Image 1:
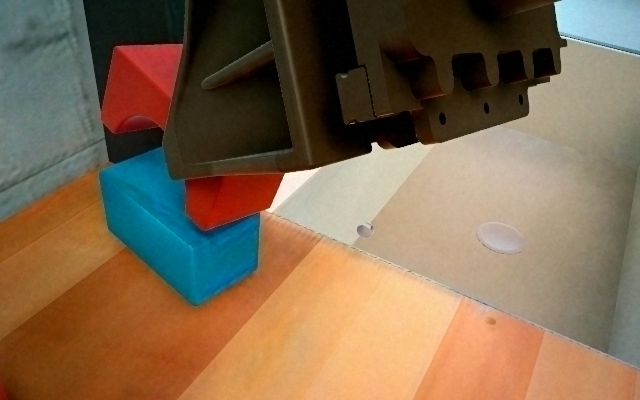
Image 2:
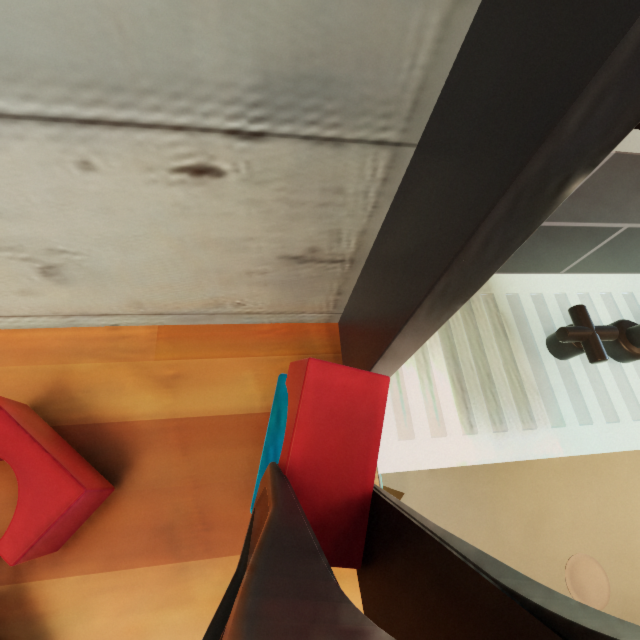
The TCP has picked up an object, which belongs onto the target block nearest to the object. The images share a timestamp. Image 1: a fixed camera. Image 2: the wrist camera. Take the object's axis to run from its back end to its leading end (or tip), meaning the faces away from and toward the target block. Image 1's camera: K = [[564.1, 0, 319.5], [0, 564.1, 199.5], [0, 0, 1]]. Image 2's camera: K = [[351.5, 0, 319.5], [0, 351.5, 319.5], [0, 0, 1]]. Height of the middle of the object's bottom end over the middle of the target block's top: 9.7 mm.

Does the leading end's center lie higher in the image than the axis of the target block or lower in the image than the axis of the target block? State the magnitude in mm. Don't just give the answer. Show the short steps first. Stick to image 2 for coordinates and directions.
Leading end at [309, 445], target block at [300, 443]
Gap along the axis ≈ 9.7 mm
Pushed straight on, it lands at [306, 447]
Its miss has a component of 4.3 px down in the image
Scale that way ≈ 2.55 px/mm
Offset = 4.3 / 2.55 = 1.7 mm
So: 1.7 mm lower
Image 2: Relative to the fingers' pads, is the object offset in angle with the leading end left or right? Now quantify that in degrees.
0 degrees
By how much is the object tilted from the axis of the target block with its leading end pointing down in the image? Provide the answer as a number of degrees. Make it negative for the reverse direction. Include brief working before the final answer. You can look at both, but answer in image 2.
Leading end at [309, 445]
20 mm back along its center line: [325, 456]
If it were straight, that would be at [316, 439]
The difference has a component of 15.8 px down in the image
At about 3.15 px/mm, that's 15.8 / 3.15 = 5.0 mm
Its back end leans asin(5.0 / 20) = 14° that way, so its leading end points up in the image
So: -14
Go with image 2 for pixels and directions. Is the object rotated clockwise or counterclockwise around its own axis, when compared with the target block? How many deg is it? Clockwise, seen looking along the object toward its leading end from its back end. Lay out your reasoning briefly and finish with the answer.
Across its leading end, its midline runs from [292, 529] to [324, 369]
Matched to the target block, that would run from [292, 529] to [324, 369]
So it's rolled about 0°
So: 0 degrees
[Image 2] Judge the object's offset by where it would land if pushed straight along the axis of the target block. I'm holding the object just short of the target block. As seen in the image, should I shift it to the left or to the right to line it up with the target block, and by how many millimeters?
To the left, 2.7 mm
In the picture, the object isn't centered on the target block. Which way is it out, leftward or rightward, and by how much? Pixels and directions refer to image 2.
Rightward, 2.7 mm
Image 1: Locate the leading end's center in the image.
[184, 164]
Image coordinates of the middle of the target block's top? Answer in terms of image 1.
[177, 188]
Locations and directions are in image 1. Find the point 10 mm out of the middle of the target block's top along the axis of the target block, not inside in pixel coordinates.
[175, 164]
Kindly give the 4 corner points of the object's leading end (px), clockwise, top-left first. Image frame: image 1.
[98, 119], [170, 109], [270, 209], [202, 233]
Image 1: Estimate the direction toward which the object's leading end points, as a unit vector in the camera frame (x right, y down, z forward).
[-0.38, 0.74, 0.55]
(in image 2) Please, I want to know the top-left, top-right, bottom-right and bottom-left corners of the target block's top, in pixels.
[279, 371], [343, 384], [325, 527], [249, 514]
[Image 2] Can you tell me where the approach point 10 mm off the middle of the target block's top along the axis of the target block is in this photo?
[303, 440]
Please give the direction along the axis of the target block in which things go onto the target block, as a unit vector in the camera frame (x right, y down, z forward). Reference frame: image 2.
[-0.14, 0.42, 0.90]
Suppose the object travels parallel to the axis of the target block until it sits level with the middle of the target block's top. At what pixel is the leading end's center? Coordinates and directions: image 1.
[185, 187]
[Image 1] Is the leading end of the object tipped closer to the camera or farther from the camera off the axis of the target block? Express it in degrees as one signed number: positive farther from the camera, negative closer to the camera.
+5
